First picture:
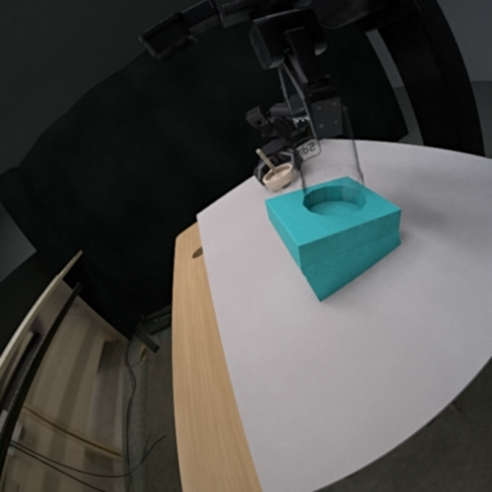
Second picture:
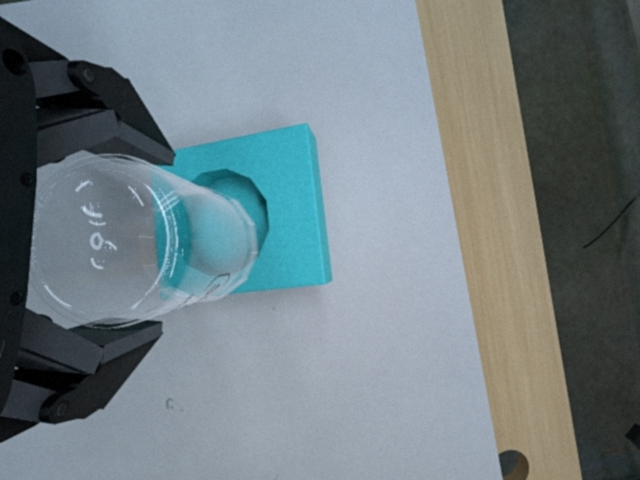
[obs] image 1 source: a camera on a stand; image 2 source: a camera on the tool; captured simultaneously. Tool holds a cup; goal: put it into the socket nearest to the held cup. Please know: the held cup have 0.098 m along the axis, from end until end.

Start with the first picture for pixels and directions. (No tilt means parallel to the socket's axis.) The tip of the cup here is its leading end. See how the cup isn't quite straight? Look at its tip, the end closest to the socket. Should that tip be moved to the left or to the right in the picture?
Left
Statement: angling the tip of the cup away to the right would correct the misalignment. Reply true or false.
false
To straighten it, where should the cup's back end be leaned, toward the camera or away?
It should be leaned away from the camera.
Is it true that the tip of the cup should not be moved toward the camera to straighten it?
No
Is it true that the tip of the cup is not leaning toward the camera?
Yes
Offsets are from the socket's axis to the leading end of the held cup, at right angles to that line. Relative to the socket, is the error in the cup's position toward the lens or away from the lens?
Away from the lens
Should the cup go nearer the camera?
Yes
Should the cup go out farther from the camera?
No
